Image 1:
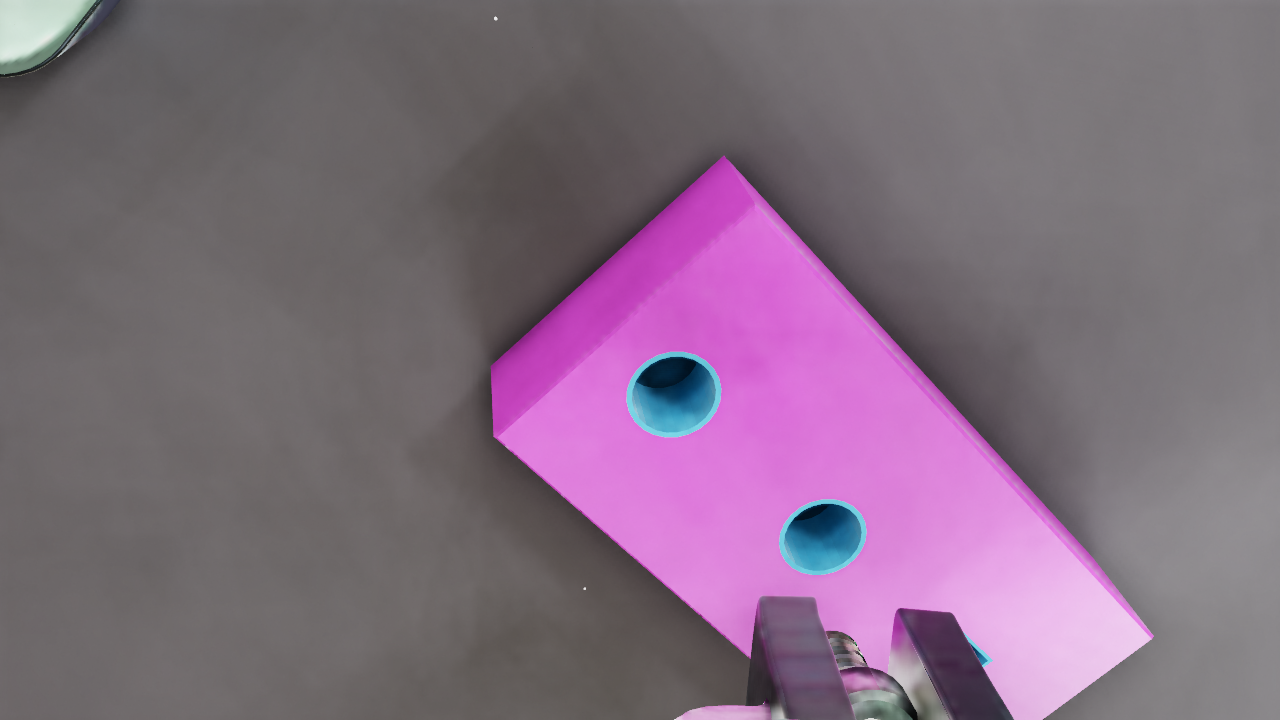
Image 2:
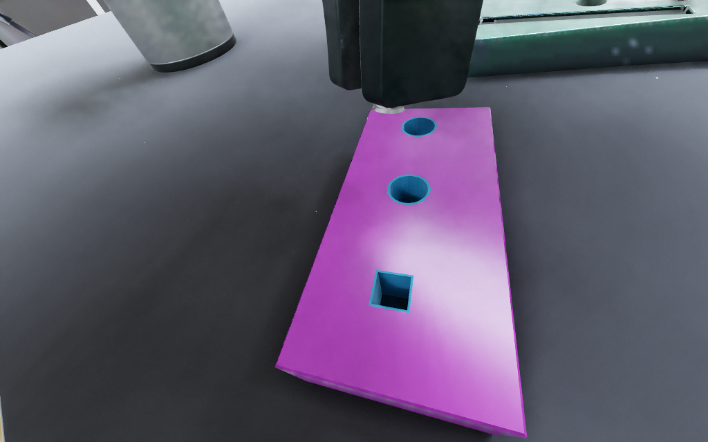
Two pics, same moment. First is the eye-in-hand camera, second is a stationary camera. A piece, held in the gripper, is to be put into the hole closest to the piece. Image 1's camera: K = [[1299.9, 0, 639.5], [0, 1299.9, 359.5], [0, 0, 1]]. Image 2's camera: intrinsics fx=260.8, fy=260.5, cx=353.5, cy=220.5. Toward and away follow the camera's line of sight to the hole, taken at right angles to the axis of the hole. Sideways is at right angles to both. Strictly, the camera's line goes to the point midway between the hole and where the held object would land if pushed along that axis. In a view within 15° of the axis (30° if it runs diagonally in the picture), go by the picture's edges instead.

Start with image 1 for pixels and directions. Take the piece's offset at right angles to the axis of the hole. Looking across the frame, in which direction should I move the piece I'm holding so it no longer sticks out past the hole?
To the right.
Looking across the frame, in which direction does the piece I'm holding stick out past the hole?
To the left.
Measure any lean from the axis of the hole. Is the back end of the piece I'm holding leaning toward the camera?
Yes.
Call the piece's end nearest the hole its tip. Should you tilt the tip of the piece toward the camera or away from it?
toward
